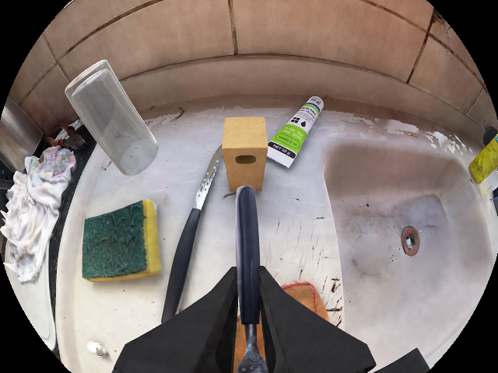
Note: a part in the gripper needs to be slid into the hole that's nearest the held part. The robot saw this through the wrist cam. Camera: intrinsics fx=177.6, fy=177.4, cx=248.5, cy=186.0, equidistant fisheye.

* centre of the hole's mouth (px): (245, 159)
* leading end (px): (245, 187)
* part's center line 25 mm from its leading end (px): (246, 222)
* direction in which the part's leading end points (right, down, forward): [-0.03, -0.87, 0.49]
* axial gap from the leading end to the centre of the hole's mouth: 25.0 mm
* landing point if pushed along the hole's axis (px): (245, 158)
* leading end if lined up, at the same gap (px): (246, 188)
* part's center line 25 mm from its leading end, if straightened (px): (246, 222)

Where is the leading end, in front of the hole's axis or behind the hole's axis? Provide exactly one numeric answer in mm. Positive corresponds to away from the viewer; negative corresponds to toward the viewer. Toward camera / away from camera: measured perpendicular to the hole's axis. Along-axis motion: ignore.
-1.9

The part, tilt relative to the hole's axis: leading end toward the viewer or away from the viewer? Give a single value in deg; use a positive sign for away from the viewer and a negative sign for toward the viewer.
0.9

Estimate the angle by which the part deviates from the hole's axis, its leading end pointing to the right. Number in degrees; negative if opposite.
-0.8

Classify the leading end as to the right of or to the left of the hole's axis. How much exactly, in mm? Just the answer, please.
left, 0.3 mm
